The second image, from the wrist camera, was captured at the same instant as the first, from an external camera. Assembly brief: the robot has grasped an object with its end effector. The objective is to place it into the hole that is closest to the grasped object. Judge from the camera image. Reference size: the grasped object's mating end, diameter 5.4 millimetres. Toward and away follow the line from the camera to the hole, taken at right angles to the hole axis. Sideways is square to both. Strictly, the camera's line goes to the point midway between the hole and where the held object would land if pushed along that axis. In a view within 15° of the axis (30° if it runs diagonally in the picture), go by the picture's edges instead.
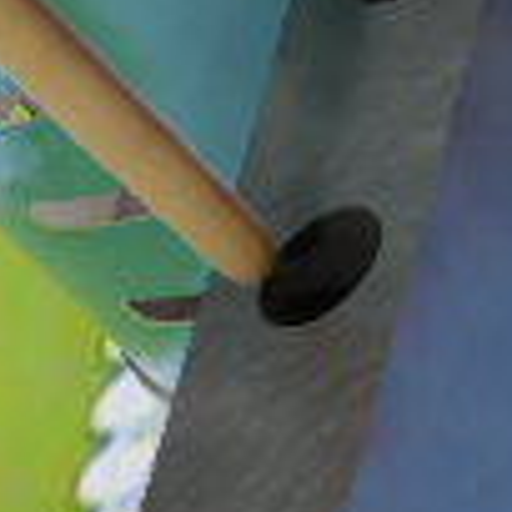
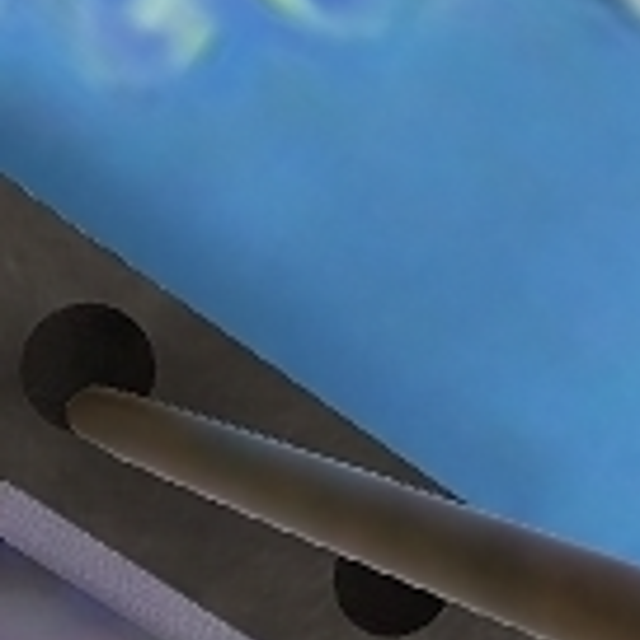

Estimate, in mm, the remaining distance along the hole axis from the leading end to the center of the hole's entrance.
2.1 mm
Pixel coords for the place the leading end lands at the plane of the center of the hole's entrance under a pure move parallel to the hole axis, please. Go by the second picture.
[77, 407]
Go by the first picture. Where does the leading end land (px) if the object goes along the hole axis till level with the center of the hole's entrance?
[282, 289]
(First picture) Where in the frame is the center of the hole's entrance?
[319, 266]
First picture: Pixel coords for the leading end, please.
[264, 270]
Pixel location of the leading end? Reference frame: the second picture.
[86, 410]
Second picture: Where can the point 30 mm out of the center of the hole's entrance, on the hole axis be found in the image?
[235, 402]
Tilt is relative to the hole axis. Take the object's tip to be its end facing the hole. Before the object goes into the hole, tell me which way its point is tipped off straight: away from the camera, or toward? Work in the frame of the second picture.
Away
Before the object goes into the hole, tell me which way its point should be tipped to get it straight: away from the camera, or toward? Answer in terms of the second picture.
Toward
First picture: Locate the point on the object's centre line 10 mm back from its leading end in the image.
[173, 180]
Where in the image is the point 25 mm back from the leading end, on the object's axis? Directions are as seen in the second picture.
[190, 448]
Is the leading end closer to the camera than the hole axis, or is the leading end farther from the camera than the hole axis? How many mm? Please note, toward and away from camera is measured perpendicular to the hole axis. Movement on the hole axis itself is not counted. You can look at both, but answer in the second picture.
0.1 mm closer
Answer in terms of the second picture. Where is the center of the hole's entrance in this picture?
[88, 369]
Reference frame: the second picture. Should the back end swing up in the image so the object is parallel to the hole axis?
Yes
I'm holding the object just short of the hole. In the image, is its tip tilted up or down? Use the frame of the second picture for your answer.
Up
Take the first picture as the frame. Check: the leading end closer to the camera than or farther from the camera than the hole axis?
Farther
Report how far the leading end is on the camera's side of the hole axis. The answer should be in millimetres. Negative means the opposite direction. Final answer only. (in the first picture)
-1.3
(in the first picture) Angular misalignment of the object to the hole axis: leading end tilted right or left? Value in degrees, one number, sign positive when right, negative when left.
1
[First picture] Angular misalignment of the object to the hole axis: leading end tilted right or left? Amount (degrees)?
1 degree right
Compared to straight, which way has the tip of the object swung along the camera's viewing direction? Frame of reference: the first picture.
Toward the camera
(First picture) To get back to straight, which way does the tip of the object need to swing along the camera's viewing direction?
Away from the camera
